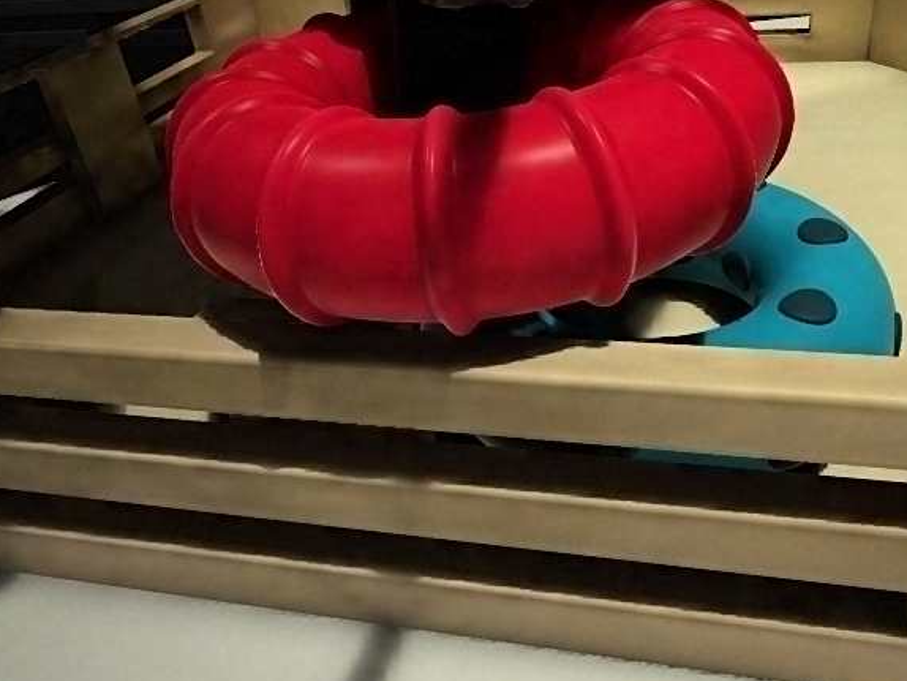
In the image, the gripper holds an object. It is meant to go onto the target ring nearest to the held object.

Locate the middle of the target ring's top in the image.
(646, 241)

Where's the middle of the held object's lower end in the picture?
(491, 199)

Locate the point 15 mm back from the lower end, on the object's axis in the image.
(479, 116)

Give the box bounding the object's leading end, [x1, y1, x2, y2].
[247, 113, 734, 343]

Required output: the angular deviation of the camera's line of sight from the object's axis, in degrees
64

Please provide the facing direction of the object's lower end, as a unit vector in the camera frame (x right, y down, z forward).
[0.10, 0.86, 0.49]

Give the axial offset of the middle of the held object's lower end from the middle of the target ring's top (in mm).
22.3

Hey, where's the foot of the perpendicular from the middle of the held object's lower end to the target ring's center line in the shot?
(643, 140)

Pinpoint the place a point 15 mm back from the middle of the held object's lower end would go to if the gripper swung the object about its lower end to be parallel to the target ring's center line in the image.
(480, 116)

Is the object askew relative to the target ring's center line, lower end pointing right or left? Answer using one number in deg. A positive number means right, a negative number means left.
1

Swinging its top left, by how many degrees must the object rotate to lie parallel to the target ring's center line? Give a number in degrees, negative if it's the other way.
-1

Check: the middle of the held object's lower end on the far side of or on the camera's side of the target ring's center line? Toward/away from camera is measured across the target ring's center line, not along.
Camera's side

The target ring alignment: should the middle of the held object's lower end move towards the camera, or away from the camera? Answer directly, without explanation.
Away
